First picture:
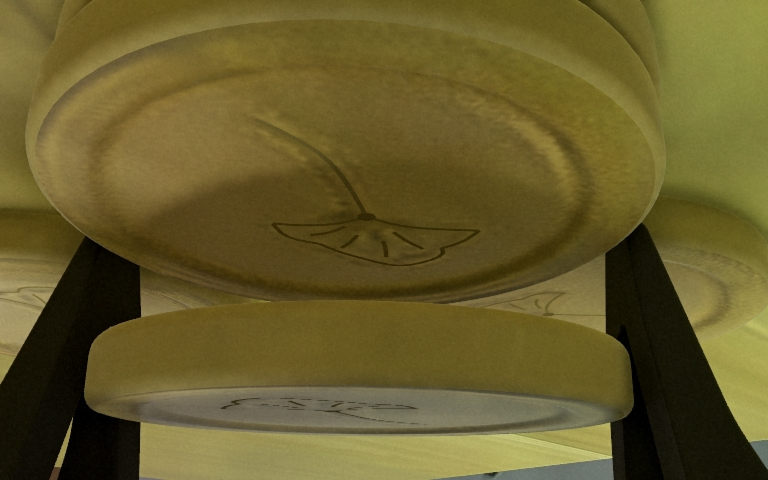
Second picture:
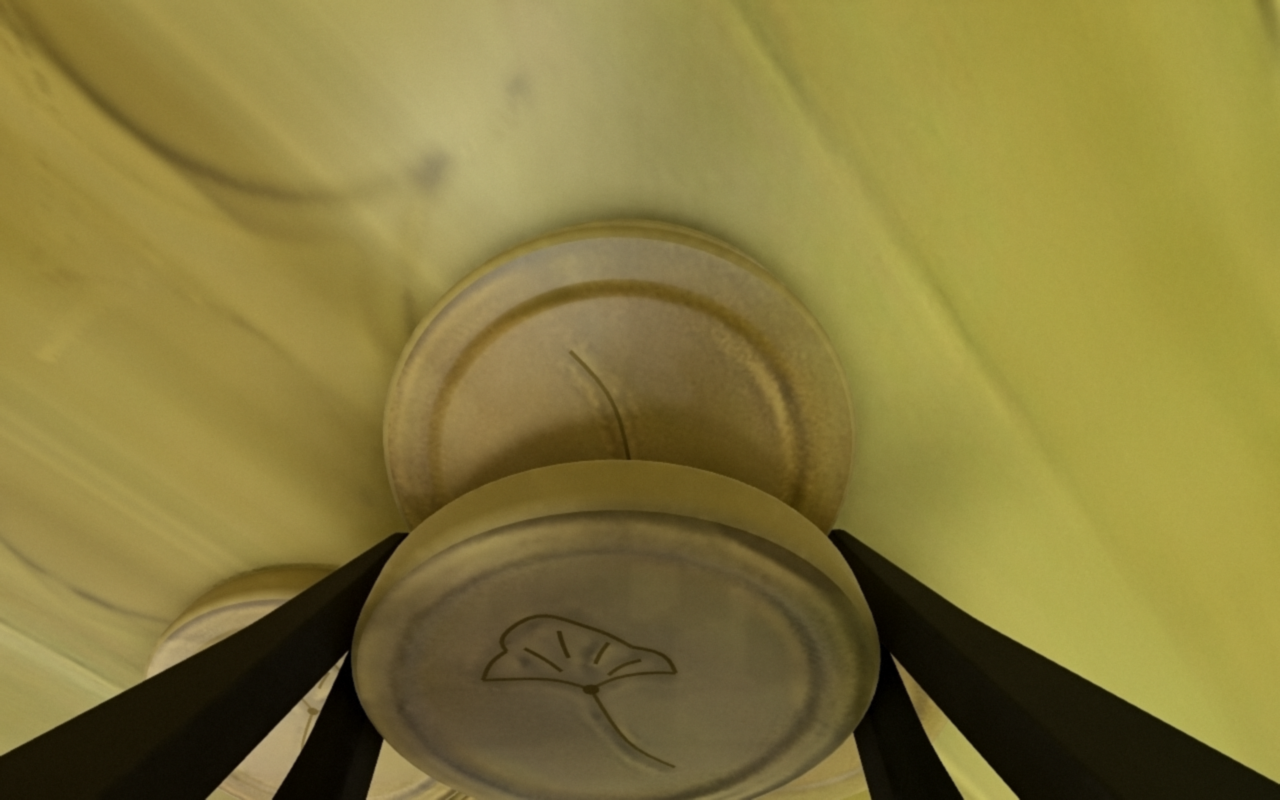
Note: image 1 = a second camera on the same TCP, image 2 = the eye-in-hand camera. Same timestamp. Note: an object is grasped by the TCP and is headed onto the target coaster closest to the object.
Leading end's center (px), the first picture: [362, 357]
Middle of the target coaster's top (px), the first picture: [349, 212]
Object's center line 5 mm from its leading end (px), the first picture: [361, 390]
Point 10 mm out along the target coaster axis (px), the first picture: [346, 283]
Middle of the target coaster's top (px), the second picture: [622, 473]
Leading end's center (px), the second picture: [619, 648]
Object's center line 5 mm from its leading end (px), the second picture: [618, 676]
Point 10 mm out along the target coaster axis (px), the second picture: [621, 508]
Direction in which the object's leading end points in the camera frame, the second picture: [-0.01, -0.50, 0.86]
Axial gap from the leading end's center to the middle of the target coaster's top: 12.2 mm
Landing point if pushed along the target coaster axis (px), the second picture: [620, 595]
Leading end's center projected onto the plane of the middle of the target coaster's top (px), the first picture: [364, 283]
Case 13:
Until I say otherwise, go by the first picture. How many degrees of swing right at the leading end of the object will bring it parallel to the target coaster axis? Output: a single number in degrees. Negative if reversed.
1
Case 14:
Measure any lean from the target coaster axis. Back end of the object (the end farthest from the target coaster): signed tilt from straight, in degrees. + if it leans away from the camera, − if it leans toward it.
6°
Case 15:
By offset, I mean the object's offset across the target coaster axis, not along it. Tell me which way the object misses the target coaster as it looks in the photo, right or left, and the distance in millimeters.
Right, 2.5 millimeters
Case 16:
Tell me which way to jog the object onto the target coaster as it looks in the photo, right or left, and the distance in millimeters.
Left, 2.5 millimeters
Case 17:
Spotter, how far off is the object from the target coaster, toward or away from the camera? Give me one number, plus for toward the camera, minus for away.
-26.1 mm
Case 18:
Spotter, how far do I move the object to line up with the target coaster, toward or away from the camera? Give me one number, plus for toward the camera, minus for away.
+26.1 mm
